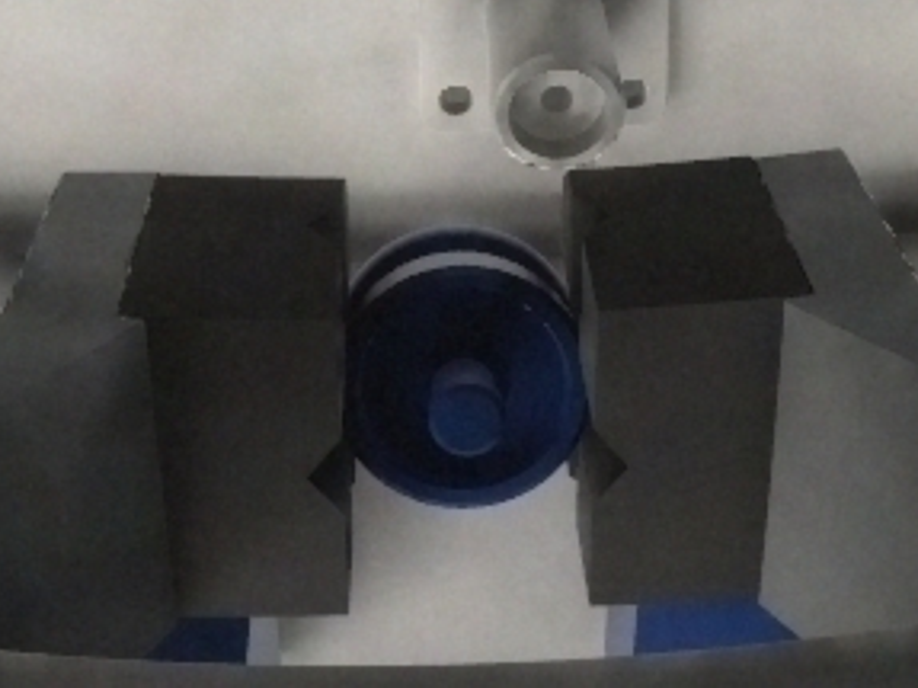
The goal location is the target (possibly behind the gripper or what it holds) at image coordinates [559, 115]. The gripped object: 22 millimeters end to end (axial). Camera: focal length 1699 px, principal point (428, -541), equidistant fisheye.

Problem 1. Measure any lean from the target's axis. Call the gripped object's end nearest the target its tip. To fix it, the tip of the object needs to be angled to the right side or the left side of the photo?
It needs to be angled to the right side.
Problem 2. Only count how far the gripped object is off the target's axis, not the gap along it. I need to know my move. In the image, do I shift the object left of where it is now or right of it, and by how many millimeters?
Right of it, 7.1 mm
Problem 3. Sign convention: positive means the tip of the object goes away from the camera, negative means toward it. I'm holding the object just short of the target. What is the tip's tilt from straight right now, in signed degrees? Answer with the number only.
24
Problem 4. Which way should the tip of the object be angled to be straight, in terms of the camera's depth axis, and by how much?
Toward the camera, 24°
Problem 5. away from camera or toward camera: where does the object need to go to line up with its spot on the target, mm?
toward camera, 7.7 mm
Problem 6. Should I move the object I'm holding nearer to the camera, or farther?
I should move it nearer.
